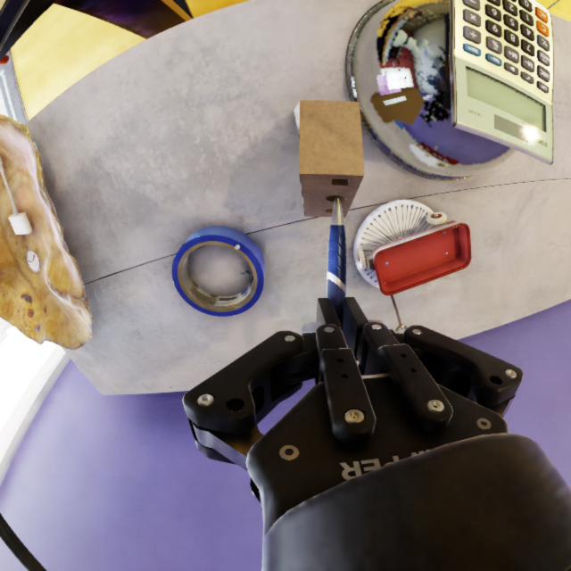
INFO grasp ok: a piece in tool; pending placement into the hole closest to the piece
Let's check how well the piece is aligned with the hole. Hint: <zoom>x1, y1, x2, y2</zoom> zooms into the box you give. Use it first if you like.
<zoom>290, 150, 400, 260</zoom>
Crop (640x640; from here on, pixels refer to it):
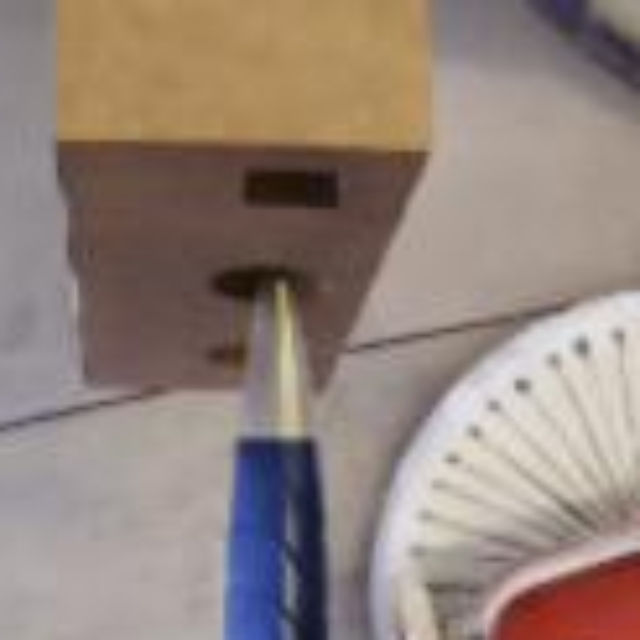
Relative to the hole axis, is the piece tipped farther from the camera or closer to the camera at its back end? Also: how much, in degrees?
12 degrees farther
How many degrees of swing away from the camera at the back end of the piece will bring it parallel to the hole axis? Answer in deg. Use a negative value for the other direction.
-12
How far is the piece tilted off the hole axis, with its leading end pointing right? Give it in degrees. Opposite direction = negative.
0
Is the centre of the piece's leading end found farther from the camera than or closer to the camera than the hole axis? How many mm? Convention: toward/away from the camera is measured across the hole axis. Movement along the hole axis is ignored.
5.3 mm closer
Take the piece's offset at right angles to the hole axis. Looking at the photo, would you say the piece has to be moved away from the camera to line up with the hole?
Yes
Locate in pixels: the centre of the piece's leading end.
[275, 282]
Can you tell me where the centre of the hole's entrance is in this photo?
[270, 285]
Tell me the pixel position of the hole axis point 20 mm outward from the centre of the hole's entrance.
[271, 476]
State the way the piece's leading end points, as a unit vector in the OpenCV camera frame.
[-0.01, -0.98, -0.20]
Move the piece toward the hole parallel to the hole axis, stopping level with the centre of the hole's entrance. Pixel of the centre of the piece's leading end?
[275, 269]
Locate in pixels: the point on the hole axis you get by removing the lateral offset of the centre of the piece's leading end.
[270, 298]
